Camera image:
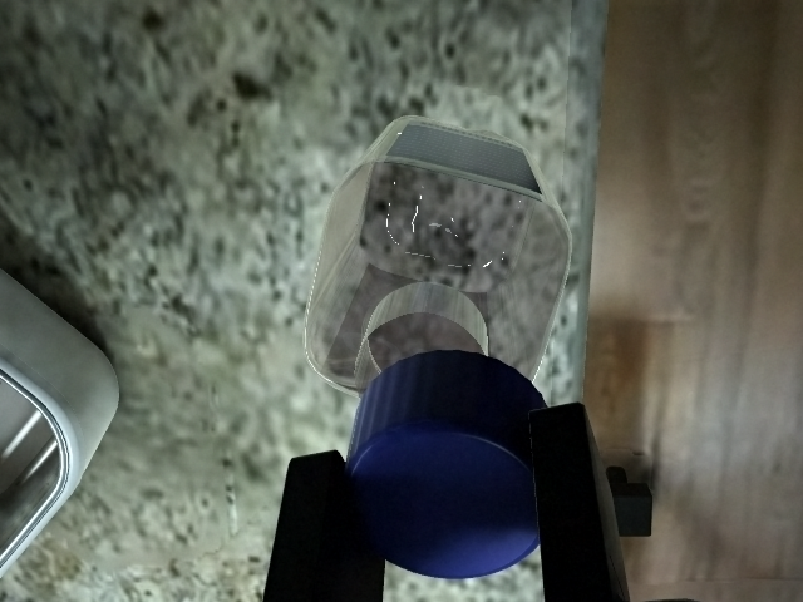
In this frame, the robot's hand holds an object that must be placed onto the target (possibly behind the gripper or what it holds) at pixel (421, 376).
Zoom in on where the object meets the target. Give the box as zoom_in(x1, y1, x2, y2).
zoom_in(290, 162, 730, 602)
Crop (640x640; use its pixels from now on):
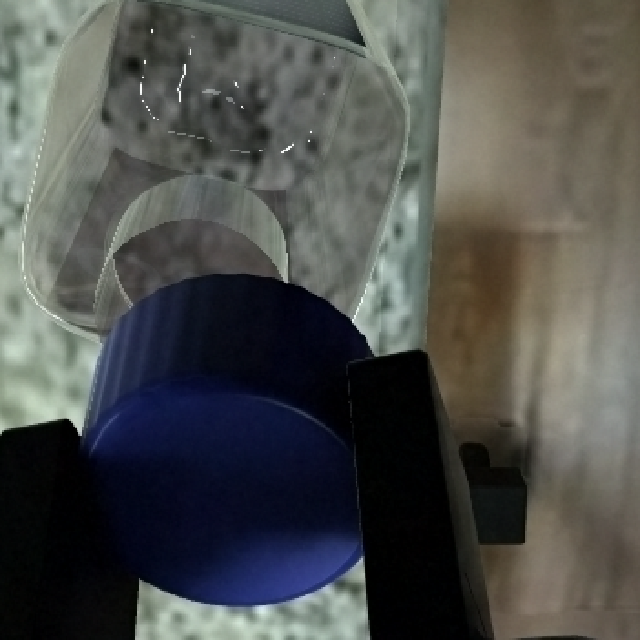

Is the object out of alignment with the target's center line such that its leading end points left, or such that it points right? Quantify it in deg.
right, 0.7°

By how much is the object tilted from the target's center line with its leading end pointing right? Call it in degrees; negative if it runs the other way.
0.7

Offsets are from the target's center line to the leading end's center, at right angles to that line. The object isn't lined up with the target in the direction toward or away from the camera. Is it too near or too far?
Too near

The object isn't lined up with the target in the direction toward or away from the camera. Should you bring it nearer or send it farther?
Farther

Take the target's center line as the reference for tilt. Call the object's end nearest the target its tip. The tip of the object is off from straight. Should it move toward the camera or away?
away
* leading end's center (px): (237, 394)
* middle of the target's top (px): (190, 312)
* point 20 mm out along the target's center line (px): (180, 380)
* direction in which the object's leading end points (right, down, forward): [0.10, -0.49, 0.86]

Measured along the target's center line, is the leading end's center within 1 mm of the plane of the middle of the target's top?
no
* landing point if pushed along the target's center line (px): (241, 295)
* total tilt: 12.1°
